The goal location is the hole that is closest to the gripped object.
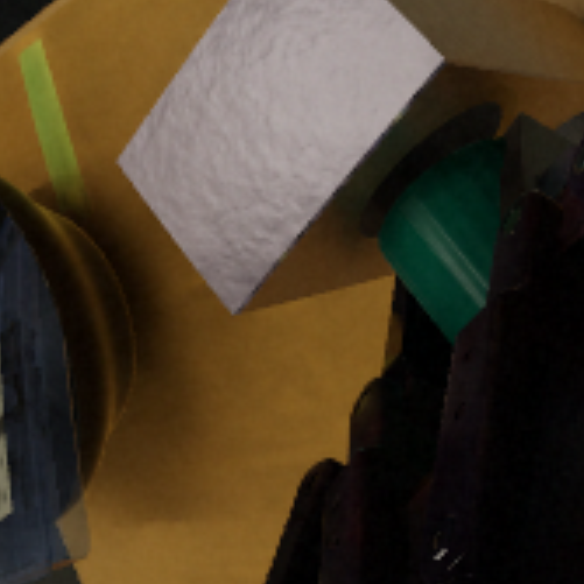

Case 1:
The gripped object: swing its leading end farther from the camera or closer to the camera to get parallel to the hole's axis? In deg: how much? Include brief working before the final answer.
If it were straight, the gripped object would be seen about 75° from end-on
It's seen about 67° from end-on
Its rear end leans 75 - 67 = 8° closer to the camera, so its leading end points farther from the camera
Answer: 8° closer
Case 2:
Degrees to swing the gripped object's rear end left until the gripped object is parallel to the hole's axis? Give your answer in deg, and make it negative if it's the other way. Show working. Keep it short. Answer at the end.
Leading end at [448, 195]
10 mm back along its center line: [477, 233]
If it were straight, that would be at [482, 232]
The difference has a component of 3.8 px left
At about 5.17 px/mm, that's 3.8 / 5.17 = 0.7 mm
Its rear end leans asin(0.7 / 10) = 4° that way, so its leading end points right
Answer: -4
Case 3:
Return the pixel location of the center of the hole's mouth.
[432, 171]
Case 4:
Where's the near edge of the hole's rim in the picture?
[411, 149]
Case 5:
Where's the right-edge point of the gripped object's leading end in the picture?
[515, 140]
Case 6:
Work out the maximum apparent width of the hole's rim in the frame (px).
190
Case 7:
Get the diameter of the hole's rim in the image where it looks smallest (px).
56
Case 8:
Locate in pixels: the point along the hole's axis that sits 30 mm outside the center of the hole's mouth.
[536, 282]
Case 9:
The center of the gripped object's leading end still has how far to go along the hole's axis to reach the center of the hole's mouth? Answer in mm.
5.2 mm
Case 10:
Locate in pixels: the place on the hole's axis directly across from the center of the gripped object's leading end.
[449, 190]
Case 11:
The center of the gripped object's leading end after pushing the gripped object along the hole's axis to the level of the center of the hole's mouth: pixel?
[430, 177]
